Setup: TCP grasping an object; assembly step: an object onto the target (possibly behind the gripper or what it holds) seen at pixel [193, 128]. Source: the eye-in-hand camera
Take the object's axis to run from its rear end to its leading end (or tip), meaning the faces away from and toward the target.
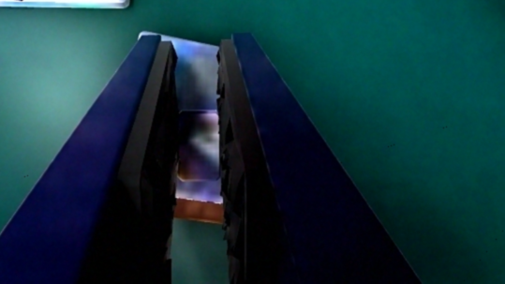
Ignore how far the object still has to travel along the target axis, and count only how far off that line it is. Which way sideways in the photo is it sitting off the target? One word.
right

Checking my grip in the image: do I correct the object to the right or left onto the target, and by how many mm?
Left, 0.9 mm

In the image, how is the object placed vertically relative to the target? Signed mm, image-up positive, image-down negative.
-3.1 mm

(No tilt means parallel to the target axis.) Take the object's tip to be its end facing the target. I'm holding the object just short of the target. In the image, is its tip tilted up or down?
Up

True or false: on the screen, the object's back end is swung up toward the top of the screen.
False

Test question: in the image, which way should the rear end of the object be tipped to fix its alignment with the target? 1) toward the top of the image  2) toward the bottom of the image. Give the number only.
1
